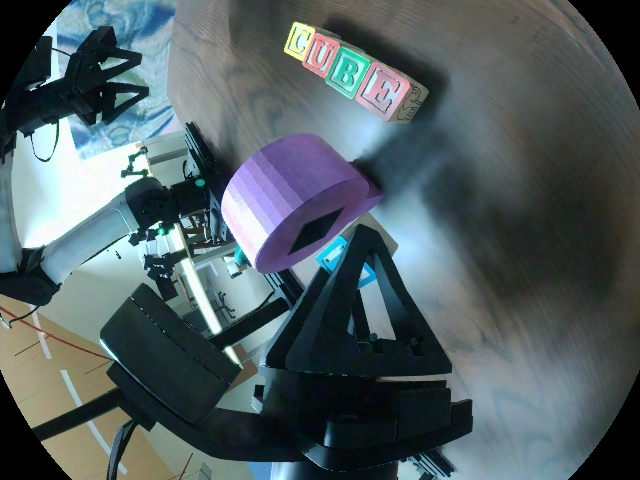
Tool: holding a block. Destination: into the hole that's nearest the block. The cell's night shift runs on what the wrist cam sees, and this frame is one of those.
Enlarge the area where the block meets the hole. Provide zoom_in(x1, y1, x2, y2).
zoom_in(240, 160, 410, 330)
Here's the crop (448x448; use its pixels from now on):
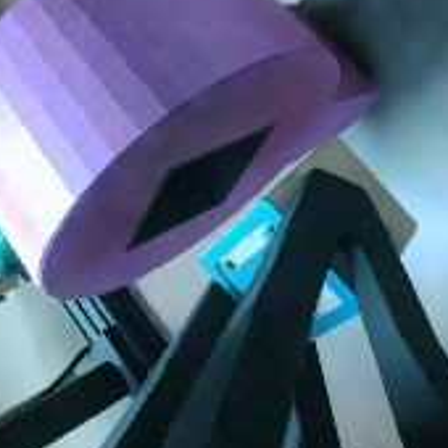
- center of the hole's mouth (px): [199, 188]
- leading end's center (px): [264, 195]
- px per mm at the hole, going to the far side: 1.3
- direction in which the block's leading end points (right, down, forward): [-0.68, -0.73, 0.05]
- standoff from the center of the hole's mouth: 12.5 mm
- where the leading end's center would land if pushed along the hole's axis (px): [230, 154]

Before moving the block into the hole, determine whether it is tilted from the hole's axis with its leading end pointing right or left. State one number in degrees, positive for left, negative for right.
+4

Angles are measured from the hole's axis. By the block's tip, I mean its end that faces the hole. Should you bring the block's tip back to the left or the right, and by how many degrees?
The right, 4°

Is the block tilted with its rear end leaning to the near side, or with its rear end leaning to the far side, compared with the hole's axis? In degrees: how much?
far side, 12°

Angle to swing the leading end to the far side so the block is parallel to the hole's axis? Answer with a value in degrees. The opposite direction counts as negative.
+12
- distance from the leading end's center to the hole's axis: 11.8 mm
